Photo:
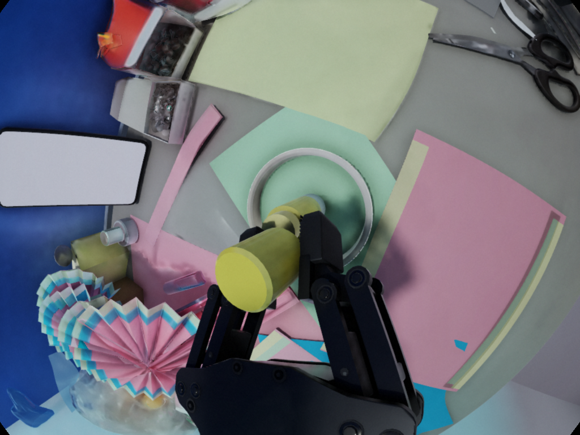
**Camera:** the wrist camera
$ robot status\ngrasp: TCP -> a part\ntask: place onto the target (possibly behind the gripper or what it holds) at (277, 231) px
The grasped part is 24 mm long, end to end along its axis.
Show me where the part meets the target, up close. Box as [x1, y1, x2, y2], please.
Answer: [210, 160, 360, 310]
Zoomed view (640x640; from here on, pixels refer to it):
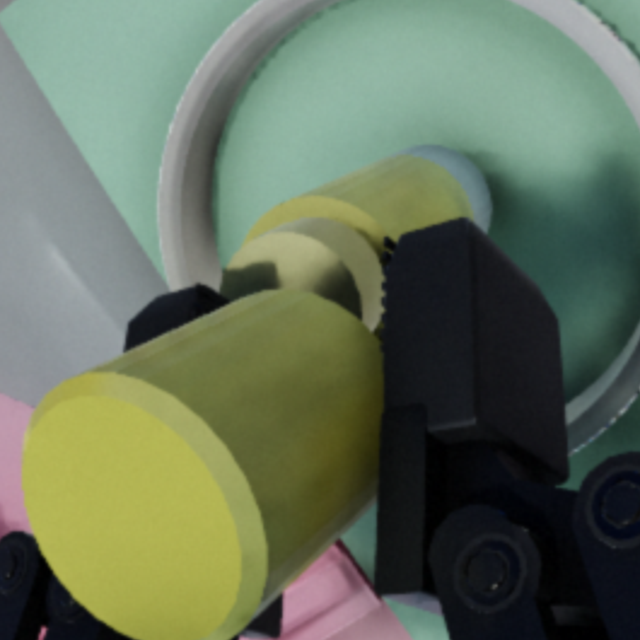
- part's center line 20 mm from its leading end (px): [158, 502]
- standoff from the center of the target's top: 0.0219 m
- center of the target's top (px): [288, 307]
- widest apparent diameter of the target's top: 154 px
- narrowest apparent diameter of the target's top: 137 px
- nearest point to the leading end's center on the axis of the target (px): [199, 371]
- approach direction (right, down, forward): [0.31, -0.20, 0.93]
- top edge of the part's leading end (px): [295, 289]
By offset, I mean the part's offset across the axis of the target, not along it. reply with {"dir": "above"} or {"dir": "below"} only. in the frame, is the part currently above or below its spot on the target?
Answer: {"dir": "below"}
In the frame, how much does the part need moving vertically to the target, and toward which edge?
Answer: 2.2 mm, toward the top edge
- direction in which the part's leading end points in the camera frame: [0.45, -0.20, 0.87]
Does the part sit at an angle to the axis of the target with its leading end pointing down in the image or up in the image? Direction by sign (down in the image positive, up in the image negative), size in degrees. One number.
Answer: -0.8
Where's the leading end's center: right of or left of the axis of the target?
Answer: right
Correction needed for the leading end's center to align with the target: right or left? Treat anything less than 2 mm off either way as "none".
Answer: left
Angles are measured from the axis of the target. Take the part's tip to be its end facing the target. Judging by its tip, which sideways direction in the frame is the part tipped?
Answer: Right
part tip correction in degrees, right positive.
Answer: -8.5
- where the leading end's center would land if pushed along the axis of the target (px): [370, 335]
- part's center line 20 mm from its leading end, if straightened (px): [195, 506]
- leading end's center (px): [297, 407]
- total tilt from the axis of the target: 8.6 degrees
